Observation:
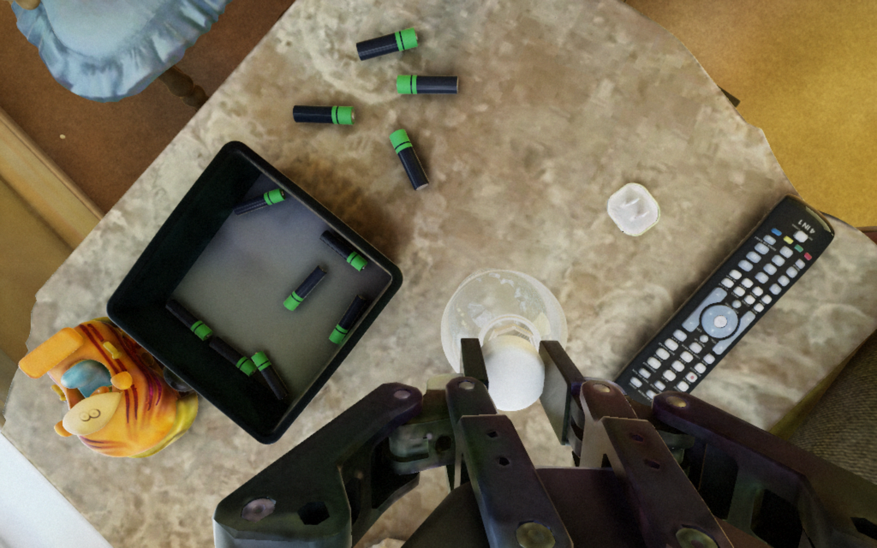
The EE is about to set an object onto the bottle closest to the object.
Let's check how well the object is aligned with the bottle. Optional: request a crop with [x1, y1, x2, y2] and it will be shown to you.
[450, 290, 590, 430]
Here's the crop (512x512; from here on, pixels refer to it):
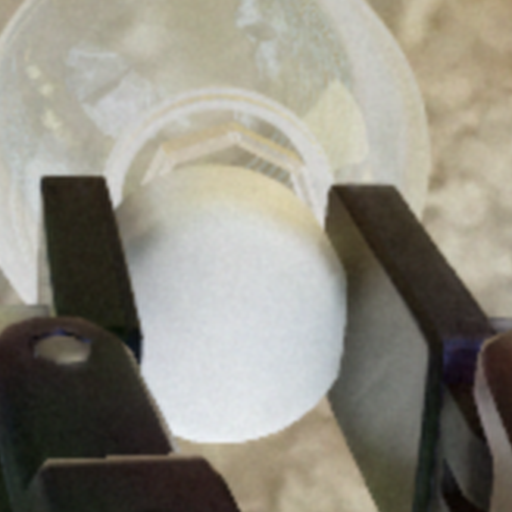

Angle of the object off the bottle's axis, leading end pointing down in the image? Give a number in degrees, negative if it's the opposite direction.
-10

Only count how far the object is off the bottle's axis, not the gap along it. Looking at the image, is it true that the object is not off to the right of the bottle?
Yes

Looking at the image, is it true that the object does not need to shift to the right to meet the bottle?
No

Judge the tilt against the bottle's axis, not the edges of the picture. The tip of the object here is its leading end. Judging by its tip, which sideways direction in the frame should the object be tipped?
Right

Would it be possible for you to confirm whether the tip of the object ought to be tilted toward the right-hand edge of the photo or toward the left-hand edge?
It ought to be tilted toward the right-hand edge.

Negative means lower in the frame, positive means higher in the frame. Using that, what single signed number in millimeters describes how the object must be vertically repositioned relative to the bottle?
+4.6 mm

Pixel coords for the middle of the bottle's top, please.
[230, 230]

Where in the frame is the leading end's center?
[208, 284]

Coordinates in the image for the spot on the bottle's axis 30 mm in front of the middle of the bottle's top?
[262, 299]

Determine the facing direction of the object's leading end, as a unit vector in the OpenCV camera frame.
[-0.01, -0.20, 0.98]

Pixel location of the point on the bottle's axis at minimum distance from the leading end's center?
[235, 241]

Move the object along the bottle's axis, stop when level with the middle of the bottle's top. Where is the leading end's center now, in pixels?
[204, 271]

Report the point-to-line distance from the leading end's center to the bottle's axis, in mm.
5.4 mm
